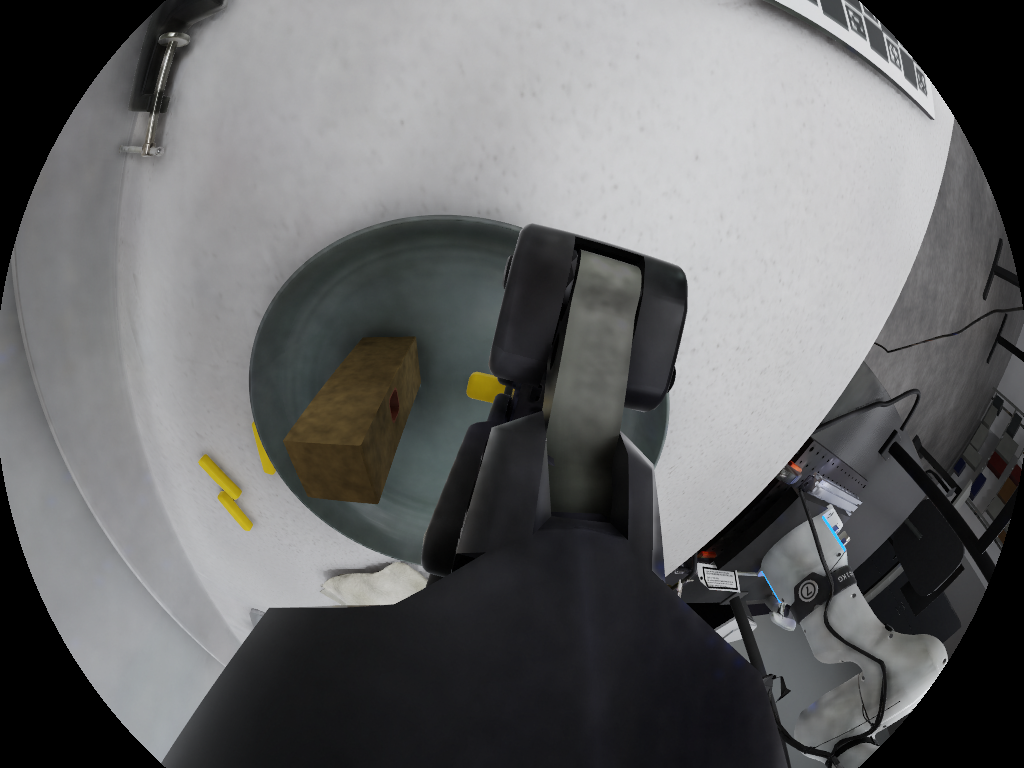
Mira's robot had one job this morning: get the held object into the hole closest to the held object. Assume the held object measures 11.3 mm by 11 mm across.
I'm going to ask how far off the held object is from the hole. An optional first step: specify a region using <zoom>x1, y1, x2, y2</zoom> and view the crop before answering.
<zoom>360, 290, 530, 460</zoom>
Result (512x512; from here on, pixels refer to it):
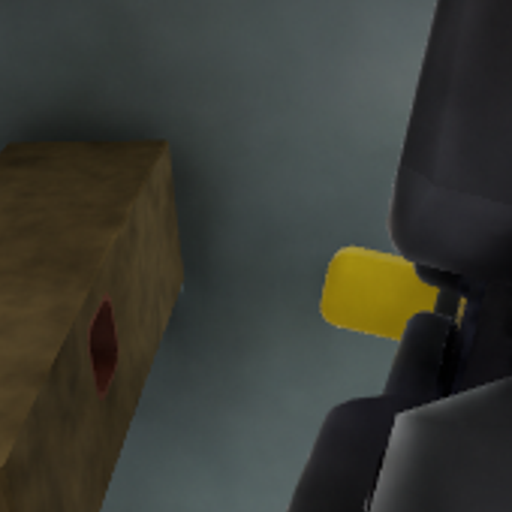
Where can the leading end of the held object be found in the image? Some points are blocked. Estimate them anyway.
(326, 281)
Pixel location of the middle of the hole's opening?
(104, 346)
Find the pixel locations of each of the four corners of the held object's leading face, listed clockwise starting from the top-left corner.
(337, 242), (324, 307), (315, 322), (329, 253)
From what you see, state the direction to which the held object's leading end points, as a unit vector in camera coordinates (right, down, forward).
[-0.97, -0.22, -0.04]
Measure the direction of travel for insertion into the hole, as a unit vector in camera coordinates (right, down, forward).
[-1.00, 0.00, -0.03]
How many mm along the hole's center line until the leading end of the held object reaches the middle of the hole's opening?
32.7 mm
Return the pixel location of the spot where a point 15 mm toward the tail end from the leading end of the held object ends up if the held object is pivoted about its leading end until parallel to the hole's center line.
(429, 281)
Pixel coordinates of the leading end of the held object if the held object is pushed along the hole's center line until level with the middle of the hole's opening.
(110, 280)
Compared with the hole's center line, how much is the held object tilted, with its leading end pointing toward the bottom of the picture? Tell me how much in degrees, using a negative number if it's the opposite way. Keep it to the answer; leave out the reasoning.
-13
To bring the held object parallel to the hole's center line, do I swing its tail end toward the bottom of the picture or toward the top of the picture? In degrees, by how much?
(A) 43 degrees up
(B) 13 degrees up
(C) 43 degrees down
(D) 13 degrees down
B
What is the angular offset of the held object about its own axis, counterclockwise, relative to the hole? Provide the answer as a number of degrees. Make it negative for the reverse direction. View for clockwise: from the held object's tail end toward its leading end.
-19
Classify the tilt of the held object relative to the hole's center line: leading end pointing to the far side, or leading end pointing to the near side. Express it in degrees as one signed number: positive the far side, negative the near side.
-1
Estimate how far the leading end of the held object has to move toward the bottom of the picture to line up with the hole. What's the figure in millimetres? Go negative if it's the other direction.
9.7
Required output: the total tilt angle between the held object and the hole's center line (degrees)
13 degrees
